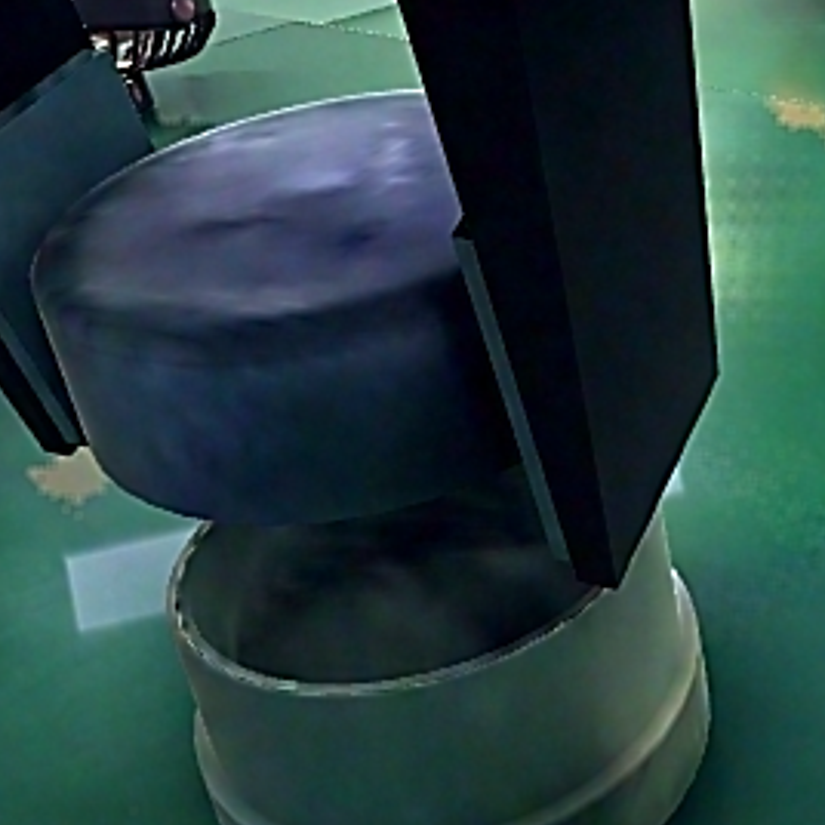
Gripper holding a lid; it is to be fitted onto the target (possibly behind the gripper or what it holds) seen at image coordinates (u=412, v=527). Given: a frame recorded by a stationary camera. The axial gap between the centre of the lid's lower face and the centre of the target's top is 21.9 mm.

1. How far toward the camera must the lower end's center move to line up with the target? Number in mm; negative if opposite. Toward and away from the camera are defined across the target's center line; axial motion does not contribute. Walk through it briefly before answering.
Lower end at [363, 348], target at [412, 527]
Gap along the axis ≈ 21.9 mm
Pushed straight on, it lands at [405, 510]
Its miss has a component of 17.8 px away from the camera
Scale that way ≈ 4.42 px/mm
Offset = 17.8 / 4.42 = 4.0 mm
So: 4.0
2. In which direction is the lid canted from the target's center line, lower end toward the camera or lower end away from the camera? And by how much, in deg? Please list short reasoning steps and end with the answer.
If it were straight, the lid would be seen about 67° from end-on
It's seen about 61° from end-on
Its upper end leans 67 - 61 = 6° toward the camera, so its lower end points away from the camera
So: away, 6°
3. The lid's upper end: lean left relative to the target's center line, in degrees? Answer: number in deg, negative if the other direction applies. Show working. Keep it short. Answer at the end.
Lower end at [363, 348]
20 mm back along its center line: [325, 188]
If it were straight, that would be at [320, 183]
The difference has a component of 4.0 px right
At about 9.42 px/mm, that's 4.0 / 9.42 = 0.4 mm
Its upper end leans asin(0.4 / 20) = 1° that way, so its lower end points left
So: -1
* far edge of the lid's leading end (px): [336, 241]
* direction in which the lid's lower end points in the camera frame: [0.14, 0.88, 0.46]
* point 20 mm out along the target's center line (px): [373, 377]
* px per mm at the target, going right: 8.6
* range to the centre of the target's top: 14.7 cm
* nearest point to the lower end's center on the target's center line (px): [369, 361]
